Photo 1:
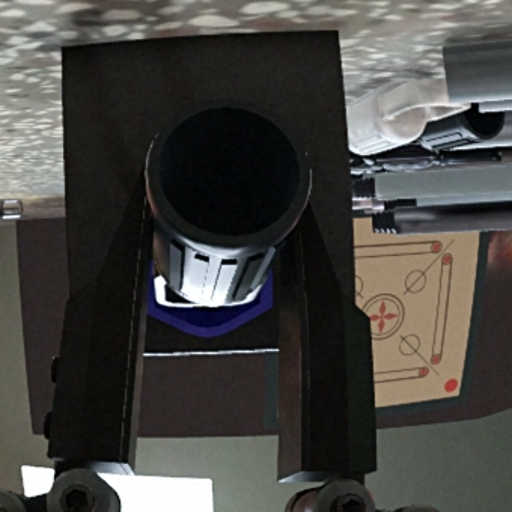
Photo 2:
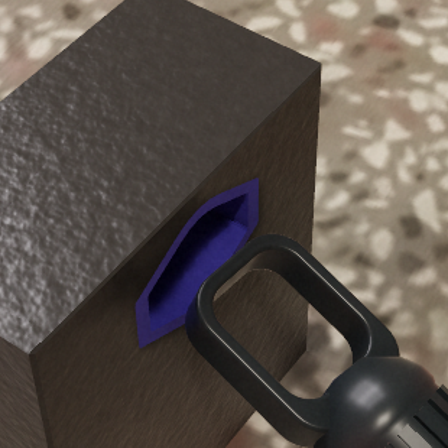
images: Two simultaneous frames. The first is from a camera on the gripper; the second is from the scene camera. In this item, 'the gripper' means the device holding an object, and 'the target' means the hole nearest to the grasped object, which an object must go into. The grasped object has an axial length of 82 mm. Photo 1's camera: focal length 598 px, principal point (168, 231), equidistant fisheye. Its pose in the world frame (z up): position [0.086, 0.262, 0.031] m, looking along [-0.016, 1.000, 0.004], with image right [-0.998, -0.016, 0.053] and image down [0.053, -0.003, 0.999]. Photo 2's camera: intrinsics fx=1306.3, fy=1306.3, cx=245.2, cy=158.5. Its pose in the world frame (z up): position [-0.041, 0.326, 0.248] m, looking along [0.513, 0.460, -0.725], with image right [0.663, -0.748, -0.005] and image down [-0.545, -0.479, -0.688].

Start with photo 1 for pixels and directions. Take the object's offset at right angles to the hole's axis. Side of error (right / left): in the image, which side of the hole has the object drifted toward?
Left
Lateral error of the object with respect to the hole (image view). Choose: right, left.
Left
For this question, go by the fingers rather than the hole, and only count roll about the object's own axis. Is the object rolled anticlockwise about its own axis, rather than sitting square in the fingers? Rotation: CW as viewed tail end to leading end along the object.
yes
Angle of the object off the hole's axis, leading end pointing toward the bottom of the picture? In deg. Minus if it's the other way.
+20
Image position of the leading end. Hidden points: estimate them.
(204, 289)
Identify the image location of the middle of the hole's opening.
(206, 287)
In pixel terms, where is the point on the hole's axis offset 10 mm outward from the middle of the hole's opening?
(206, 290)
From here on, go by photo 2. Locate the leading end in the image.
(222, 269)
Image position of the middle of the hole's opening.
(200, 261)
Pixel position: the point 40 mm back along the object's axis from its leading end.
(371, 417)
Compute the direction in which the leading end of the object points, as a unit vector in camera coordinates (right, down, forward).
[-0.71, -0.68, 0.19]
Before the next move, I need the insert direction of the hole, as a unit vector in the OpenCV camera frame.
[-0.81, -0.42, 0.40]
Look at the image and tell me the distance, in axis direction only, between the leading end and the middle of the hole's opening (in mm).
5 mm
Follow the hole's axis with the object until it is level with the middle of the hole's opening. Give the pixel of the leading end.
(202, 258)
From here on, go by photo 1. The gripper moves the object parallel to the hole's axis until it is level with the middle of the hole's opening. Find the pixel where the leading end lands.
(204, 287)
